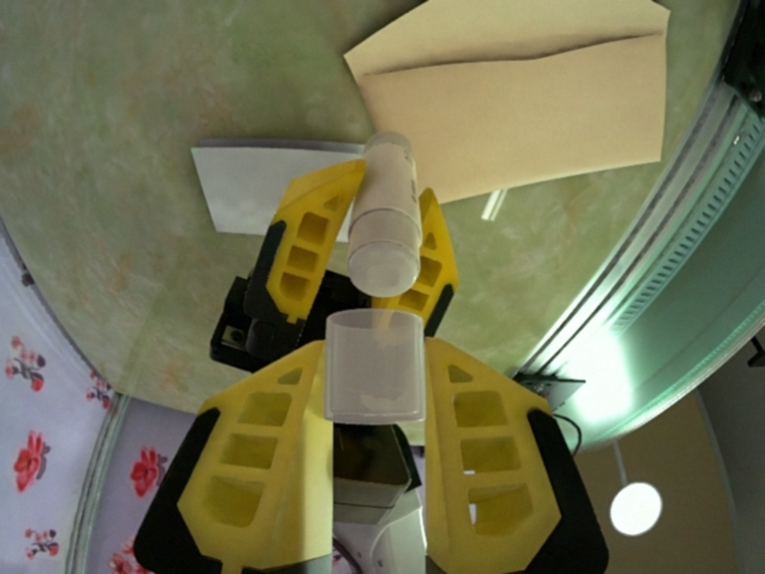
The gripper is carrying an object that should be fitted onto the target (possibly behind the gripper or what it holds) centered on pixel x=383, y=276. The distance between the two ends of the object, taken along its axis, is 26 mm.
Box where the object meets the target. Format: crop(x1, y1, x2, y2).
crop(230, 220, 500, 490)
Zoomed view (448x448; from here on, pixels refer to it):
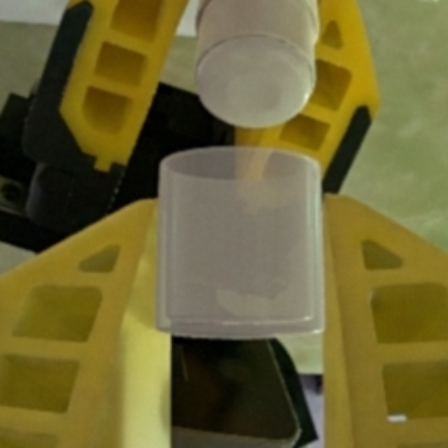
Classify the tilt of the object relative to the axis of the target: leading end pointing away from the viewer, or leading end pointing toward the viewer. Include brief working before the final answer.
If it were straight, the object would be seen about 52° from end-on
It's seen about 77° from end-on
Its back end leans 77 - 52 = 25° away from the viewer, so its leading end points toward the viewer
So: Toward
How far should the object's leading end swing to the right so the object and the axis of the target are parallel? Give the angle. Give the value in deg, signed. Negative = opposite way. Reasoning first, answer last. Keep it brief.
Leading end at (240, 165)
20 mm back along its center line: (240, 291)
If it were straight, that would be at (236, 277)
The difference has a component of 3.8 px to the right
At about 6.84 px/mm, that's 3.8 / 6.84 = 0.6 mm
Its back end leans asin(0.6 / 20) = 2° that way, so its leading end points to the left
So: 2
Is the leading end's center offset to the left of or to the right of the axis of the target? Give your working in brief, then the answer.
Leading end at (240, 165), target at (254, 94)
Gap along the axis ≈ 16.2 mm
Pushed straight on, it lands at (242, 94)
Its miss has a component of 11.6 px to the left
Scale that way ≈ 5.59 px/mm
Offset = 11.6 / 5.59 = 2.1 mm
So: Left
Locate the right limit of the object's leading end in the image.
(319, 165)
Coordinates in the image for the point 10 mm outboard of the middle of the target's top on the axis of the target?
(253, 136)
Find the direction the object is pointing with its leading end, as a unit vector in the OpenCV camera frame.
[0.00, -0.95, 0.31]
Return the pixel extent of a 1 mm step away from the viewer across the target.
4.0
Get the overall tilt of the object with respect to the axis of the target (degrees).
26°
